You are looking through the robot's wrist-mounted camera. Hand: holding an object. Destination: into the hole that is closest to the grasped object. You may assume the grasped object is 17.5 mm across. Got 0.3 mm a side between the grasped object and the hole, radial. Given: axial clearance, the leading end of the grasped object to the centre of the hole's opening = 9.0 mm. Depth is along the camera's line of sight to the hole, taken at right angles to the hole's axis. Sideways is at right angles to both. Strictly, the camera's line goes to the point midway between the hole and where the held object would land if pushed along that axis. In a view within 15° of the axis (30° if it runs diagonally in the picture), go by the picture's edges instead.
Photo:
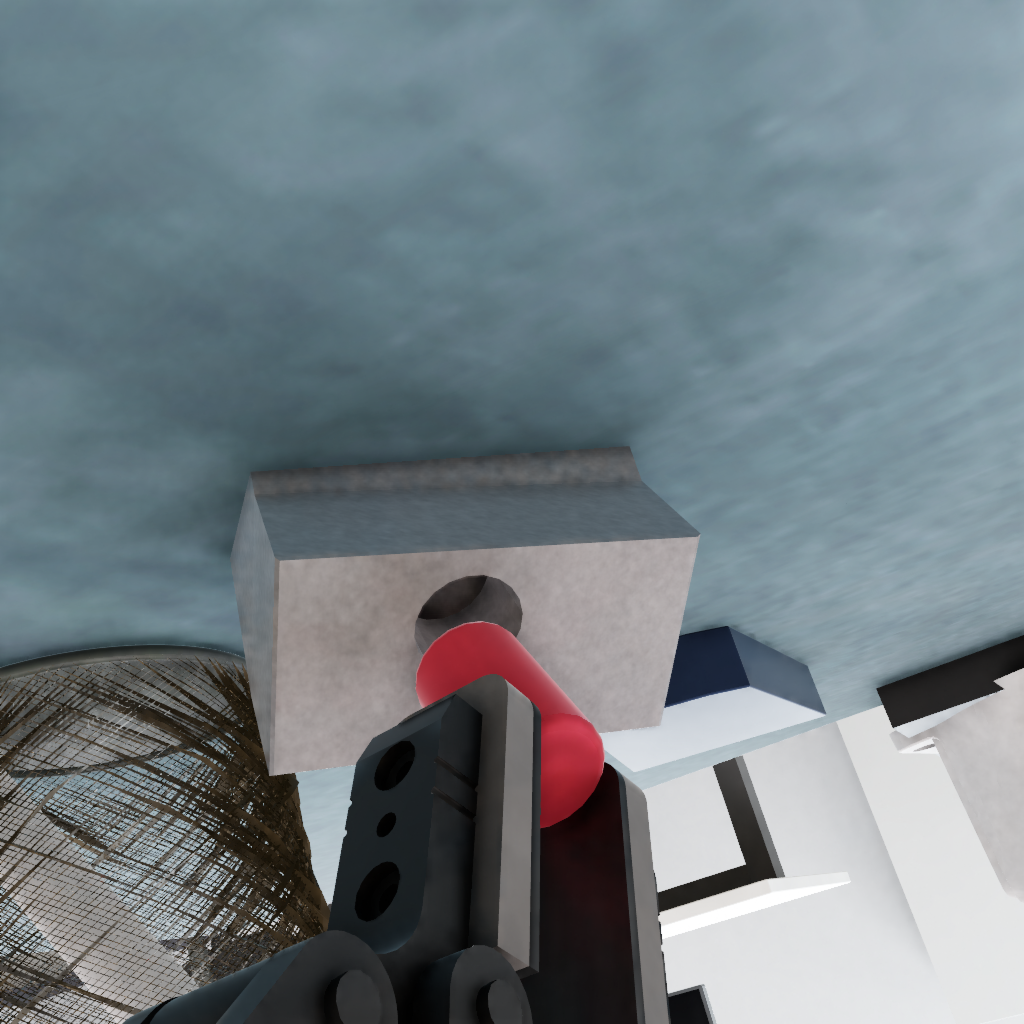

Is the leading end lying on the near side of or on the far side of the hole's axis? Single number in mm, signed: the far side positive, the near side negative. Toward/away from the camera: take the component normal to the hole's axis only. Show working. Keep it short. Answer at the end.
Leading end at (466, 669), hole at (469, 625)
Gap along the axis ≈ 9.0 mm
Pushed straight in, it lands at (450, 638)
Its miss has a component of 2.2 px to the far side
Scale that way ≈ 5.0 px/mm
Offset = 2.2 / 5.0 = 0.4 mm
Answer: 0.4
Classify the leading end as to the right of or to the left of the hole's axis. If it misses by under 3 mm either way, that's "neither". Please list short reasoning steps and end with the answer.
Leading end at (466, 669), hole at (469, 625)
Gap along the axis ≈ 9.0 mm
Pushed straight in, it lands at (450, 638)
Its miss has a component of 23.4 px left
Scale that way ≈ 6.24 px/mm
Offset = 23.4 / 6.24 = 3.7 mm
Answer: Left
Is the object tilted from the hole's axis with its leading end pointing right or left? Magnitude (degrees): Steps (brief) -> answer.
Leading end at (466, 669)
20 mm back along its center line: (521, 740)
If it were straight, that would be at (510, 748)
The difference has a component of 13.2 px right
At about 7.29 px/mm, that's 13.2 / 7.29 = 1.8 mm
Its tail end leans asin(1.8 / 20) = 5° that way, so its leading end points left
Answer: 5° left
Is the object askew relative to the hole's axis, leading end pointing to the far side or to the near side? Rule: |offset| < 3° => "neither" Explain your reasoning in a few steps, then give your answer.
Leading end at (466, 669)
20 mm back along its center line: (521, 740)
If it were straight, that would be at (510, 748)
The difference has a component of 1.5 px to the near side
At about 5.38 px/mm, that's 1.5 / 5.38 = 0.3 mm
Its tail end leans asin(0.3 / 20) = 1° that way, so its leading end points to the far side
Answer: neither
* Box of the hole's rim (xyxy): [414, 575, 522, 673]
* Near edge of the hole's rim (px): (446, 584)
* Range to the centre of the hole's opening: 17.1 cm
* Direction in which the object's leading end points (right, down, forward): [-0.41, -0.36, 0.84]
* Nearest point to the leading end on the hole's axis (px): (486, 655)
